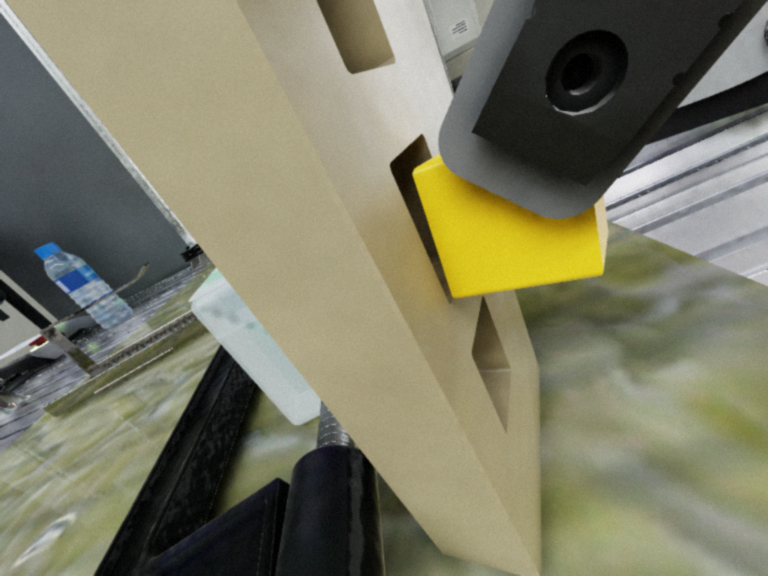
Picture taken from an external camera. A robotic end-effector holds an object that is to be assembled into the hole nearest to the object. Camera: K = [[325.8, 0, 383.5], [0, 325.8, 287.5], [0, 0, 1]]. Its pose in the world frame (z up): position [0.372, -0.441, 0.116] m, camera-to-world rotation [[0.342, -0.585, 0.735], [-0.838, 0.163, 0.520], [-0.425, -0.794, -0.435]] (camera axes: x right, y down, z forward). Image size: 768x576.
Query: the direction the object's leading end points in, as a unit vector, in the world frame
[-0.01, 1.00, 0.03]

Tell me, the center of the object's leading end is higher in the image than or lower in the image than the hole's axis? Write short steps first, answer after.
Leading end at (445, 224), hole at (436, 217)
Gap along the axis ≈ 1.3 mm
Pushed straight in, it lands at (438, 226)
Its miss has a component of 9.0 px toward the bottom of the picture
Scale that way ≈ 5.14 px/mm
Offset = 9.0 / 5.14 = 1.8 mm
Answer: Lower

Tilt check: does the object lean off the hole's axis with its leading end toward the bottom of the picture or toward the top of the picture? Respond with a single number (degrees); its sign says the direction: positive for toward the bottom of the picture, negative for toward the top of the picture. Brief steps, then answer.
Leading end at (445, 224)
10 mm back along its center line: (497, 211)
If it were straight, that would be at (497, 209)
The difference has a component of 1.2 px toward the bottom of the picture
At about 5.62 px/mm, that's 1.2 / 5.62 = 0.2 mm
Its back end leans asin(0.2 / 10) = 1° that way, so its leading end points toward the top of the picture
Answer: -1

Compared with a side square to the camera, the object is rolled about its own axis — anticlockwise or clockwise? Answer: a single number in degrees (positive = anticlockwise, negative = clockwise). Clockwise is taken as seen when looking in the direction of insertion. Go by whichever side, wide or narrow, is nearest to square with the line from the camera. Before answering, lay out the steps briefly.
Across its leading end, its midline runs from (425, 160) to (462, 280)
Square to the camera, that would run from (430, 160) to (458, 285)
So it's rolled about 14° anticlockwise
Answer: 14

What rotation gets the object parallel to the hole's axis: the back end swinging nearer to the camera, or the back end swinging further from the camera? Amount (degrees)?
Nearer, 1°

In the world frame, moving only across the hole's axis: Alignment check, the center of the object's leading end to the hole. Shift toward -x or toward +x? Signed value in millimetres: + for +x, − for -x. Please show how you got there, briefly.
Move toward the bottom of the picture ≈ -1.8 mm, along [-0.35, 0.00, -0.94]
Move further from the camera ≈ -0.1 mm, along [0.94, 0.00, -0.35]
x: -1.8 × -0.35 + -0.1 × 0.94 = 0.5 mm
Answer: 0.5

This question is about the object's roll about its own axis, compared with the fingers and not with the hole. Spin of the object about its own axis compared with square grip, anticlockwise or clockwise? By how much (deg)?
Clockwise, 5°

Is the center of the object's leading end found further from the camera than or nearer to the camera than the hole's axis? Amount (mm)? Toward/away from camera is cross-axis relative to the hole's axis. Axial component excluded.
Further, 0.1 mm

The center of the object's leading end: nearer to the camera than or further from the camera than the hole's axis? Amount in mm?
Further, 0.1 mm

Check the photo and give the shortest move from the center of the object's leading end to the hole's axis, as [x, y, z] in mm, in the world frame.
[0.6, 0.0, 1.7]

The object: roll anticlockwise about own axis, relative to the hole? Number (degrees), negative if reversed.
-8

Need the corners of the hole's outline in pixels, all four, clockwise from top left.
(388, 164), (422, 132), (467, 251), (450, 307)

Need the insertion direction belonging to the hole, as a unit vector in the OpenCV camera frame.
[-0.84, 0.16, 0.52]

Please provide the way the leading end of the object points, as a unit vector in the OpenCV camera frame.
[-0.85, 0.15, 0.50]

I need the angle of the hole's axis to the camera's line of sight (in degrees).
70°

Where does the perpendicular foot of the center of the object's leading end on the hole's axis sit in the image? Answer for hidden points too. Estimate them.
(442, 215)
